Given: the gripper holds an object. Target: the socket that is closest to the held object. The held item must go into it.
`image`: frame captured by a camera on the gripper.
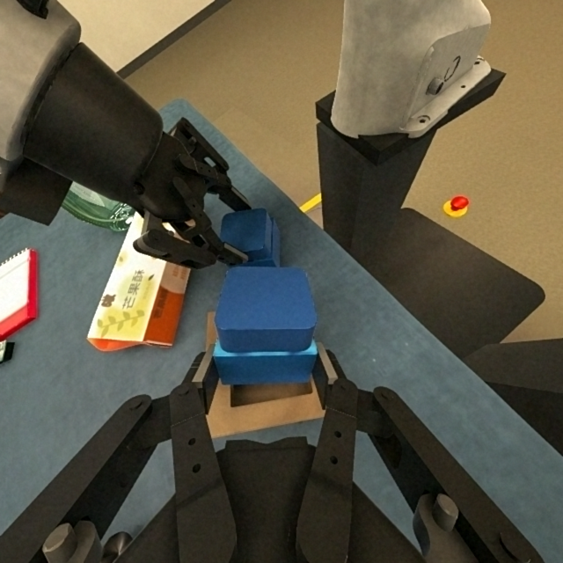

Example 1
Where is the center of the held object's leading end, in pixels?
[266, 344]
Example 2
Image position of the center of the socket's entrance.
[268, 357]
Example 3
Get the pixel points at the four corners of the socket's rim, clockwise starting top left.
[229, 326], [297, 318], [313, 393], [230, 407]
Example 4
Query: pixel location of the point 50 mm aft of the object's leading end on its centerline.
[266, 302]
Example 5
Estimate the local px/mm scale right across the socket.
1.1
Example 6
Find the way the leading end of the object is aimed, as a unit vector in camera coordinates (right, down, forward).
[-0.05, 0.78, 0.62]
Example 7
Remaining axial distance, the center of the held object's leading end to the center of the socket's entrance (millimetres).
Can't tell exactly when looking along the axis: about 0 to 18 mm. A look from the side would settle it.
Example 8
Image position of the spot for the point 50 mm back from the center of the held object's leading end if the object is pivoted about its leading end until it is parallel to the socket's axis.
[264, 320]
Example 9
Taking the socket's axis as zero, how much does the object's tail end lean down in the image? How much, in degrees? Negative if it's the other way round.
-16
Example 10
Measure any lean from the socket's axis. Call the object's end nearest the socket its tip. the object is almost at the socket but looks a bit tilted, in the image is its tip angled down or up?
its tip is angled down.
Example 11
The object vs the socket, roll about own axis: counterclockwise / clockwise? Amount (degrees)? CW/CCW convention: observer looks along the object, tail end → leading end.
Clockwise, 6°
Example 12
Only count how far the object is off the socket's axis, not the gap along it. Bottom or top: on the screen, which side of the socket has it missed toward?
top
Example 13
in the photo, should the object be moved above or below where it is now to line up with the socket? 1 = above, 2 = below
2
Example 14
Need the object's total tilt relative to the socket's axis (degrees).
17°
